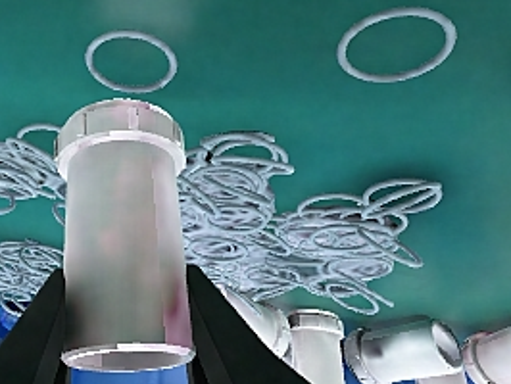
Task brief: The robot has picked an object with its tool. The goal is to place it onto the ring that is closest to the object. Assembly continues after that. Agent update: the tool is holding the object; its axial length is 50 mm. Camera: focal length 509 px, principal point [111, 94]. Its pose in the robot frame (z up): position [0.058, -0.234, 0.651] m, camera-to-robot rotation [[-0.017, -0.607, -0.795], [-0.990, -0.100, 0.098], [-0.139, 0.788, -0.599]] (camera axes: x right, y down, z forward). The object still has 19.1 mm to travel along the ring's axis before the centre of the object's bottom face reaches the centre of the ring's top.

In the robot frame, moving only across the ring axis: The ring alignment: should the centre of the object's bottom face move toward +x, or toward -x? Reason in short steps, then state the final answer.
Move to the right ≈ 0.2 mm, along [-0.09, -1.00, 0.00]
Move away from the viewer ≈ -1.7 mm, along [-1.00, 0.09, 0.00]
x: 0.2 × -0.09 + -1.7 × -1.0 = 1.7 mm
=> +x
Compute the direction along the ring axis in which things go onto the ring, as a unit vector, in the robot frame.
[0.00, 0.00, -1.00]
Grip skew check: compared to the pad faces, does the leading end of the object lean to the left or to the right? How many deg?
0 degrees
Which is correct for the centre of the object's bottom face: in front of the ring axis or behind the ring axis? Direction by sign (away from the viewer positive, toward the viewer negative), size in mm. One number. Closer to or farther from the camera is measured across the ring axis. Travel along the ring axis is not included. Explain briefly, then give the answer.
Leading end at [119, 129], ring at [130, 65]
Gap along the axis ≈ 19.1 mm
Pushed straight on, it lands at [128, 69]
Its miss has a component of 4.2 px away from the viewer
Scale that way ≈ 2.45 px/mm
Offset = 4.2 / 2.45 = 1.7 mm
=> 1.7
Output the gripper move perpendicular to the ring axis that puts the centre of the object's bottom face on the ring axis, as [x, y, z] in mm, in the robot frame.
[1.7, -0.3, 0.0]
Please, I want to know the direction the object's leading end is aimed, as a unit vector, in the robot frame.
[0.01, 0.16, -0.99]
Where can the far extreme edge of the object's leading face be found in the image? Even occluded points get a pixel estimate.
[115, 157]
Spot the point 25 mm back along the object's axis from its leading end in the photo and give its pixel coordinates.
[123, 228]
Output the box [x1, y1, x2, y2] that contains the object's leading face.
[64, 96, 174, 157]
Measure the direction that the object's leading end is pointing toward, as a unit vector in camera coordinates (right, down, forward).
[-0.02, -0.80, 0.60]
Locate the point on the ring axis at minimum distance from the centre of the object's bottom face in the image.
[120, 125]
